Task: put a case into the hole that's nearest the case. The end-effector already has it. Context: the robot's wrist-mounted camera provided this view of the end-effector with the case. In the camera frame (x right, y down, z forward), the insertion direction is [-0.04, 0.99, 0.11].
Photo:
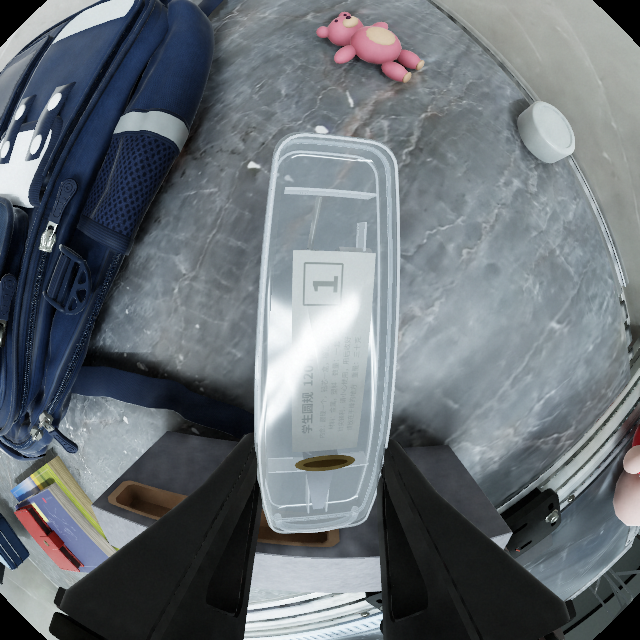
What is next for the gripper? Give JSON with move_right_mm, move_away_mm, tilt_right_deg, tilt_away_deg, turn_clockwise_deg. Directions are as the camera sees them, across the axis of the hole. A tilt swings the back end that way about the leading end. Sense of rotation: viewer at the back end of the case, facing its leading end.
{"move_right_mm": -14.2, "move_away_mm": 1.9, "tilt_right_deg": 0, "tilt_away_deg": 9, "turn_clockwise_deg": 11}
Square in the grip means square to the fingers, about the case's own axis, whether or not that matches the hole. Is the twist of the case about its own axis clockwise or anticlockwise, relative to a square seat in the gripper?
anticlockwise
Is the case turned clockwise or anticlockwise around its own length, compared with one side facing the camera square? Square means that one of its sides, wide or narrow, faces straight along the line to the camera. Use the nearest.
anticlockwise
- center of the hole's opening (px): x=284, y=526
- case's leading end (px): x=316, y=529
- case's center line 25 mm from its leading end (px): x=318, y=496
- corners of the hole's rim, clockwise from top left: x=245, y=509, x=328, y=516, x=328, y=543, x=236, y=535
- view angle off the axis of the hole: 42°
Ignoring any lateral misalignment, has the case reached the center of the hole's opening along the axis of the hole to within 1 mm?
yes
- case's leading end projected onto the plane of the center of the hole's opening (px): x=316, y=530
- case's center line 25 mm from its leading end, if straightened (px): x=318, y=489
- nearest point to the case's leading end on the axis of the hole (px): x=284, y=526
